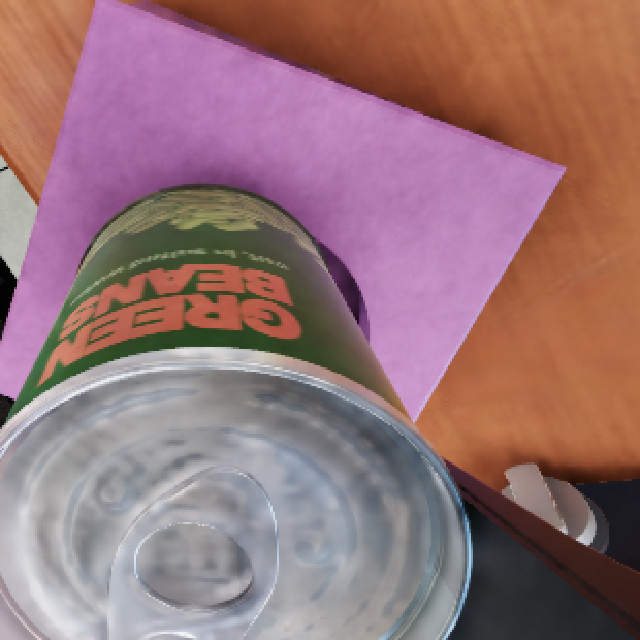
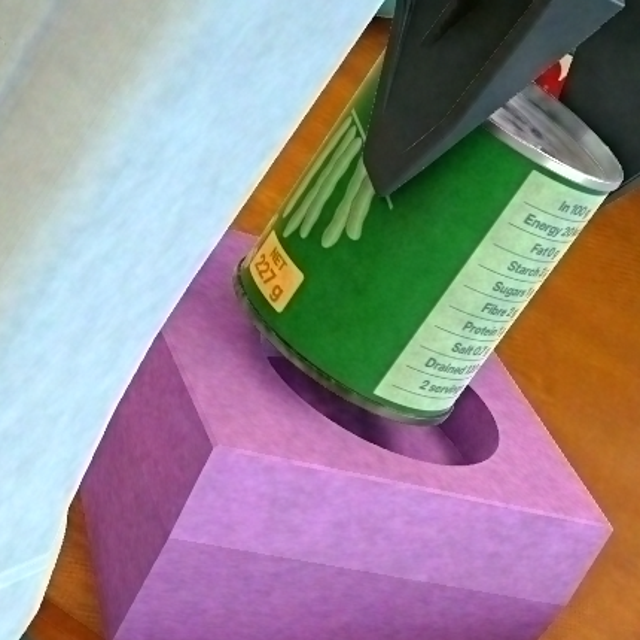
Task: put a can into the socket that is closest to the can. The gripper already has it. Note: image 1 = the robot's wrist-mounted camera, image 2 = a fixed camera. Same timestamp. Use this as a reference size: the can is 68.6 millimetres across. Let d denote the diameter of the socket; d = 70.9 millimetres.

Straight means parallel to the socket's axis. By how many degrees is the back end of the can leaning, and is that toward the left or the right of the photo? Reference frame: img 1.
7°, toward the right.

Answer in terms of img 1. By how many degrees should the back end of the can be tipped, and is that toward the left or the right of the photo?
7°, toward the left.

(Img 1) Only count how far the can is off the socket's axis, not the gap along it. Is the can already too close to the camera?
Yes

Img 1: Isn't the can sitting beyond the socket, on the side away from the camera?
No

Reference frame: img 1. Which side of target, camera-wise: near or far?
Near.

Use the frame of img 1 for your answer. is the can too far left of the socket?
yes

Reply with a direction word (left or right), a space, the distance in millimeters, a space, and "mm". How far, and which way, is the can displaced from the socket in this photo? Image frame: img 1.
left 11 mm

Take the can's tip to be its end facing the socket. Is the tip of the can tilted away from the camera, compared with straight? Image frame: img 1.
No

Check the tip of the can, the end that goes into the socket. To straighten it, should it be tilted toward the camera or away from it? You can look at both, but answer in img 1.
Away from it

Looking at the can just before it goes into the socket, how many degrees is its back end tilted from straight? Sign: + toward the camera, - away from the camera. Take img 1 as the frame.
-3°
